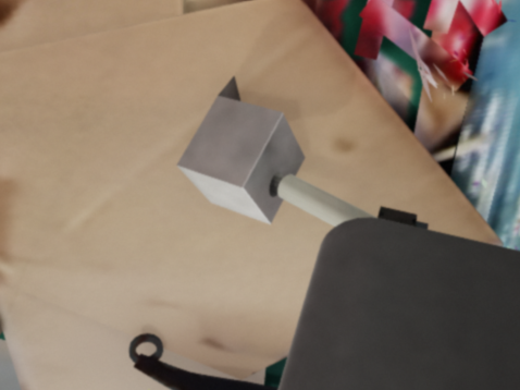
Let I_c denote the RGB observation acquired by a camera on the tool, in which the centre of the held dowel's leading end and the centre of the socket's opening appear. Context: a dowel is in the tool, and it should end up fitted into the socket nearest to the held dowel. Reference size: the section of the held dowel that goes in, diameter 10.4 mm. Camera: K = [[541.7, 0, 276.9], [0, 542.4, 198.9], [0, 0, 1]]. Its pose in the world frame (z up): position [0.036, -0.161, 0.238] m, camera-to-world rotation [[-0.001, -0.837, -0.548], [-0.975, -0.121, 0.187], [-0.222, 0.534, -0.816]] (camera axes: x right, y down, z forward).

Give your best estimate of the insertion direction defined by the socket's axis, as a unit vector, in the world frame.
[0.00, 0.94, -0.33]
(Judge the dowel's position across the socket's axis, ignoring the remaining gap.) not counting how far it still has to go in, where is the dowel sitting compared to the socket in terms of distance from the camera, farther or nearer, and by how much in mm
nearer, 4.8 mm
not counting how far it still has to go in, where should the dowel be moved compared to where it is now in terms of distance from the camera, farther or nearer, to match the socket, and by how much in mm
farther, 4.8 mm
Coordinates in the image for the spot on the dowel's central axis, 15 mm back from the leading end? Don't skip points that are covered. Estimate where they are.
(313, 200)
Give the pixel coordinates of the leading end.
(283, 184)
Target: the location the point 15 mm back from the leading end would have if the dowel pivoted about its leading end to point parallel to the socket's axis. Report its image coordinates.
(316, 195)
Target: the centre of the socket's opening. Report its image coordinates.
(276, 184)
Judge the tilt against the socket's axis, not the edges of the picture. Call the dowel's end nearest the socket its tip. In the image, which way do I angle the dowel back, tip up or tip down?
Tip down
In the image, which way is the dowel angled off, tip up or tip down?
Tip up
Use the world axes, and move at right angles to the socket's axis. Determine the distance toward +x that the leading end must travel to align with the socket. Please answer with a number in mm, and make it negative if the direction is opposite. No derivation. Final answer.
-3.4
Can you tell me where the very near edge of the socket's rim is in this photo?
(270, 182)
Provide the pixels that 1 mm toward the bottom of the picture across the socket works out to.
2.4
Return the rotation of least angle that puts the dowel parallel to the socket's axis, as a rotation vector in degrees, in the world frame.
[5, 2, 6]
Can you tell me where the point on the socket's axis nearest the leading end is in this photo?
(288, 188)
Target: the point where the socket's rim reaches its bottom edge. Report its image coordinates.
(272, 197)
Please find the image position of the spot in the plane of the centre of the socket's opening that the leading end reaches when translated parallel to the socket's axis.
(271, 180)
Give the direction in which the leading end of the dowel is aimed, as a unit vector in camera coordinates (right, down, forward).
[-0.79, -0.43, 0.43]
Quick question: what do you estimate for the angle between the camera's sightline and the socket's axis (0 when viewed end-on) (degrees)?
63.0
